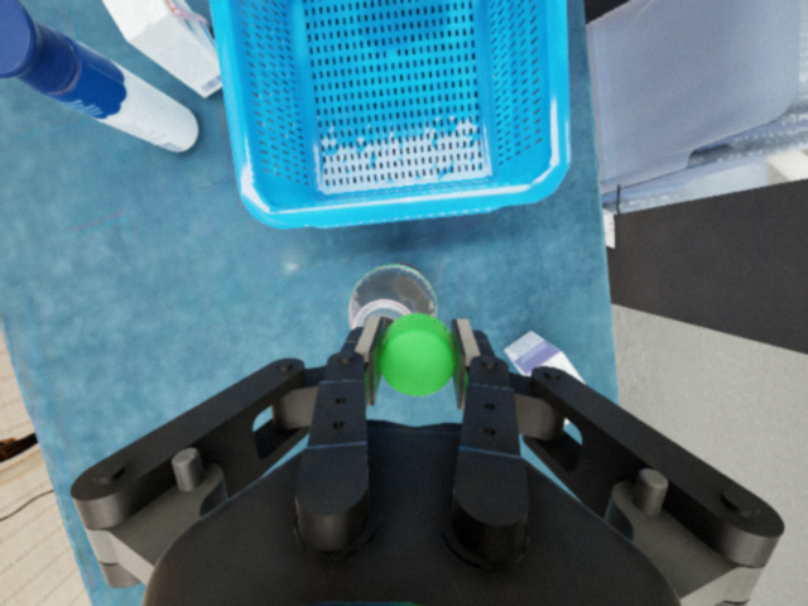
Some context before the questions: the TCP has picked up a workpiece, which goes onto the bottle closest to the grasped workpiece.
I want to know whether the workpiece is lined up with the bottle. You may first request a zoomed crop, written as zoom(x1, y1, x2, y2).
zoom(330, 260, 530, 460)
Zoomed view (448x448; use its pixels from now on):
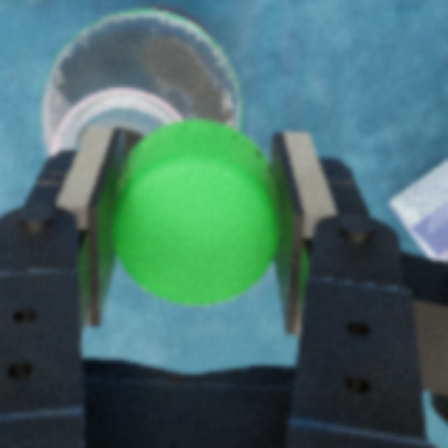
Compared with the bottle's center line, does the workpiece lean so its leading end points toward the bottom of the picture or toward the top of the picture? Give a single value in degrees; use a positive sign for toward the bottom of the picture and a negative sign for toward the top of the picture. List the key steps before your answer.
Leading end at (196, 193)
10 mm back along its center line: (195, 218)
If it were straight, that would be at (197, 208)
The difference has a component of 10.2 px toward the bottom of the picture
At about 5.36 px/mm, that's 10.2 / 5.36 = 1.9 mm
Its back end leans asin(1.9 / 10) = 11° that way, so its leading end points toward the top of the picture
So: -11
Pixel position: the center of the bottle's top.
(116, 178)
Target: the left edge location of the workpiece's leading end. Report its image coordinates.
(118, 191)
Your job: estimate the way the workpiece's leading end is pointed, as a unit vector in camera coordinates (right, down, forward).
[0.06, -0.33, 0.94]
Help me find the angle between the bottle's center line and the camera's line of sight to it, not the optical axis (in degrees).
15°
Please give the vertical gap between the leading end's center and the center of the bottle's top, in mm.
11.3 mm
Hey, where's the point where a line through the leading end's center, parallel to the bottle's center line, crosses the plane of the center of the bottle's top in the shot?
(196, 179)
